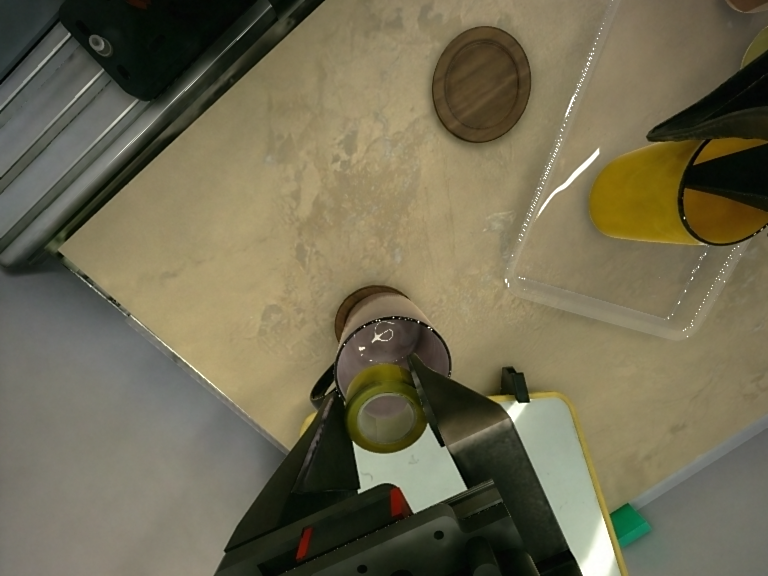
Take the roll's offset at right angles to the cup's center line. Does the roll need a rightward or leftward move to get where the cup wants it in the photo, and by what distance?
Rightward, 9 mm
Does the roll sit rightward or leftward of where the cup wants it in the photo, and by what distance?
Leftward, 9 mm
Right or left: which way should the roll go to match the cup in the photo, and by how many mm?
Right, 9 mm
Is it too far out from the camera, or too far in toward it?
Too far in toward the camera, 6 mm.
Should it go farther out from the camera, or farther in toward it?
Farther out from the camera, 6 mm.
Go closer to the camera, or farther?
Farther.
